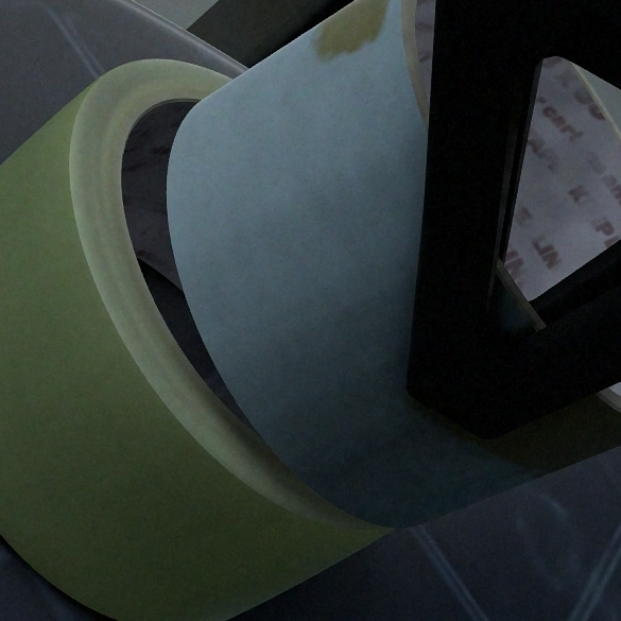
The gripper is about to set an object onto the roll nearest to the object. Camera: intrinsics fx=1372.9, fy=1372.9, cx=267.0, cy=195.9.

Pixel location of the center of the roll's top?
[285, 275]
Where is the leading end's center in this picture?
[331, 298]
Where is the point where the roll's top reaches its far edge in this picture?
[387, 207]
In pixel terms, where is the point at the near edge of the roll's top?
[142, 370]
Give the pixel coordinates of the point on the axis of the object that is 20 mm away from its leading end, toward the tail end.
[420, 251]
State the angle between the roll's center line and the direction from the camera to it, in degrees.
58
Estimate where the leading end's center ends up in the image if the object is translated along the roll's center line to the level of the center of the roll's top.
[310, 312]
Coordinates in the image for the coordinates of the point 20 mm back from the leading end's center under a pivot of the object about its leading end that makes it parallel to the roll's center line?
[412, 241]
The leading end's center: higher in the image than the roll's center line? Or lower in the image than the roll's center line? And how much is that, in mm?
8.1 mm lower
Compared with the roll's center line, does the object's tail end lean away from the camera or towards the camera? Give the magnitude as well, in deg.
1° away
